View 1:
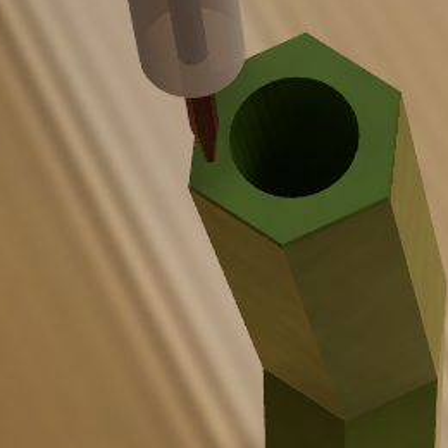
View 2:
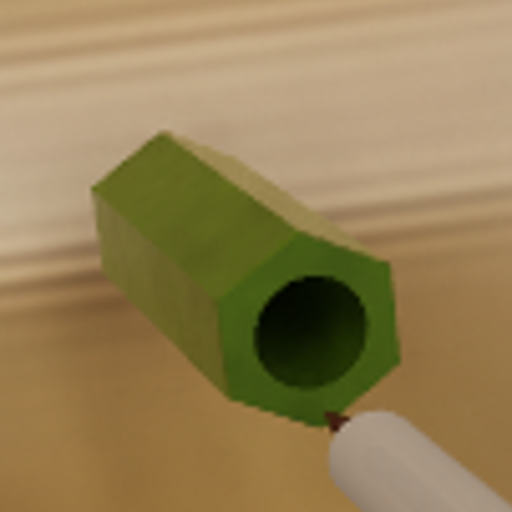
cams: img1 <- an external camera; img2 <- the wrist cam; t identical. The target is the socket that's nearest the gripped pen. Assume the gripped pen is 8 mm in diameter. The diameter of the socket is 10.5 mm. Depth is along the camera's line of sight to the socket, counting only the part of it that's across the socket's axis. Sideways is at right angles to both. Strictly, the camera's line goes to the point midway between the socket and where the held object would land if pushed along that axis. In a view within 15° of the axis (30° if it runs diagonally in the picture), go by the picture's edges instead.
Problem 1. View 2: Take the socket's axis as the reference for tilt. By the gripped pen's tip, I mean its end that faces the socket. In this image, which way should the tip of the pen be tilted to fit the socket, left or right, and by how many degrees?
Left, 5 degrees
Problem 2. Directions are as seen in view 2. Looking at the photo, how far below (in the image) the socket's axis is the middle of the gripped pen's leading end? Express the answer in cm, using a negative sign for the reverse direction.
0.69
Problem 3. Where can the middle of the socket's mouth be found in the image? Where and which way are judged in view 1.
(294, 137)
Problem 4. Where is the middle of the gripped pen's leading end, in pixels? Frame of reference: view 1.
(210, 158)
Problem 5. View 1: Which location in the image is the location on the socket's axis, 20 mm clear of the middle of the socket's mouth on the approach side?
(260, 32)
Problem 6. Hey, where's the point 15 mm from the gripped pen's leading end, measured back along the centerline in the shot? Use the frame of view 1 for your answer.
(193, 59)
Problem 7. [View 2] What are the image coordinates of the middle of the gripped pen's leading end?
(328, 414)
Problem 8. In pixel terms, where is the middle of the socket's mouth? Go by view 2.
(311, 333)
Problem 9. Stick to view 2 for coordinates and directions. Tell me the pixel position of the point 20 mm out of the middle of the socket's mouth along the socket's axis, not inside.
(393, 401)
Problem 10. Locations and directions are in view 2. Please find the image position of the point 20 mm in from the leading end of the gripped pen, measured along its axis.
(388, 469)
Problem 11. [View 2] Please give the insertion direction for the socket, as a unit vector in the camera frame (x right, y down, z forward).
[-0.39, -0.33, 0.86]
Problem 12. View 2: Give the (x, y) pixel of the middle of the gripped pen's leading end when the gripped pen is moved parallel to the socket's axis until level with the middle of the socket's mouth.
(318, 405)
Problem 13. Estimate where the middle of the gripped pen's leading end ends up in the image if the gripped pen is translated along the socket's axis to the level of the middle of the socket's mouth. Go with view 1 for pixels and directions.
(215, 171)
